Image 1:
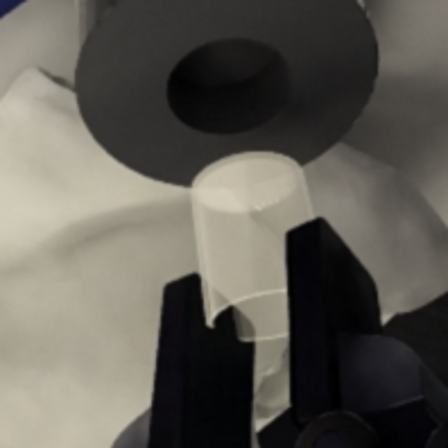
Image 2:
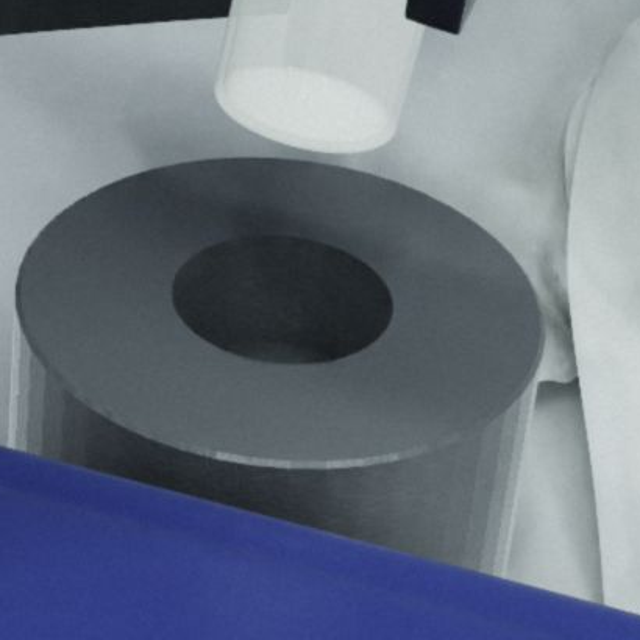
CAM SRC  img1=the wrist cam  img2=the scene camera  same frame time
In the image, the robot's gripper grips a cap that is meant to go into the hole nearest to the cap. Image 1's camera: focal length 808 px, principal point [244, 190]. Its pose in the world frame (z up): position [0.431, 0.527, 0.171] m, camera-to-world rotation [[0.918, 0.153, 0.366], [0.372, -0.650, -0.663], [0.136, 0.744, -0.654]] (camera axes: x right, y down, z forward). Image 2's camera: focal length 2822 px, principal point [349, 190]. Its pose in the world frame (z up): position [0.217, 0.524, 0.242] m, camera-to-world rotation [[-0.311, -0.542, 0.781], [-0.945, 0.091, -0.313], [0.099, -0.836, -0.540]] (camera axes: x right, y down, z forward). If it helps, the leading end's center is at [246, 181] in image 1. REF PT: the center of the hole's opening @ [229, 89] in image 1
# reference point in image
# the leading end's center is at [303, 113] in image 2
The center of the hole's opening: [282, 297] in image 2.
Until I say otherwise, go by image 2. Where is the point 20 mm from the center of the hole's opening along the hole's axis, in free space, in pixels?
[296, 164]
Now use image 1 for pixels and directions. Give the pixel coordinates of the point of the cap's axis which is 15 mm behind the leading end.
[258, 248]
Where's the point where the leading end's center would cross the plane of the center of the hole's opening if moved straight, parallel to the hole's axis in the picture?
[229, 90]
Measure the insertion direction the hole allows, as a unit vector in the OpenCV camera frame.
[-0.14, -0.74, 0.65]
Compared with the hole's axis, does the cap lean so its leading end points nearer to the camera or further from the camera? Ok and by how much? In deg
11° nearer
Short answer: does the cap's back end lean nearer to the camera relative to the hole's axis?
no
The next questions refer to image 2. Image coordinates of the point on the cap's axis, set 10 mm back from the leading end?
[322, 38]
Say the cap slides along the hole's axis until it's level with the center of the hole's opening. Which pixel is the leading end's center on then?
[284, 297]
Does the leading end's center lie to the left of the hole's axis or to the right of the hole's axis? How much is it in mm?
0 mm
